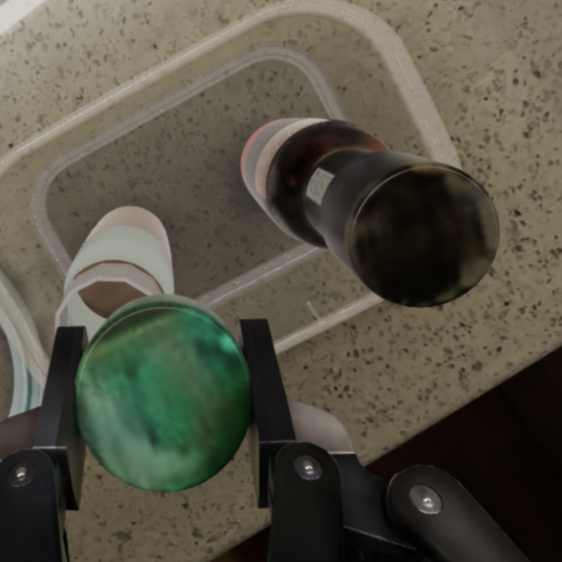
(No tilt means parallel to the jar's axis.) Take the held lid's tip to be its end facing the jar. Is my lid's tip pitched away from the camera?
Yes.
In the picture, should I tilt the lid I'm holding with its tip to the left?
Yes
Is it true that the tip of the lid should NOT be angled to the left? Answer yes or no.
no
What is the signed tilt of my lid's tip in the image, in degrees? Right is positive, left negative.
3°
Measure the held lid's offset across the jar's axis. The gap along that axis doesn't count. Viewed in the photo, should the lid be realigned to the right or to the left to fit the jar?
Left
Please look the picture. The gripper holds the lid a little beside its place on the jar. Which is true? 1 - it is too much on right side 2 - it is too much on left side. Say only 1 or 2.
1
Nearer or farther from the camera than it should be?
nearer
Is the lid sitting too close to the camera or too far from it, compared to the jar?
Too close
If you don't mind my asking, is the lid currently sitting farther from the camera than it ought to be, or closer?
closer
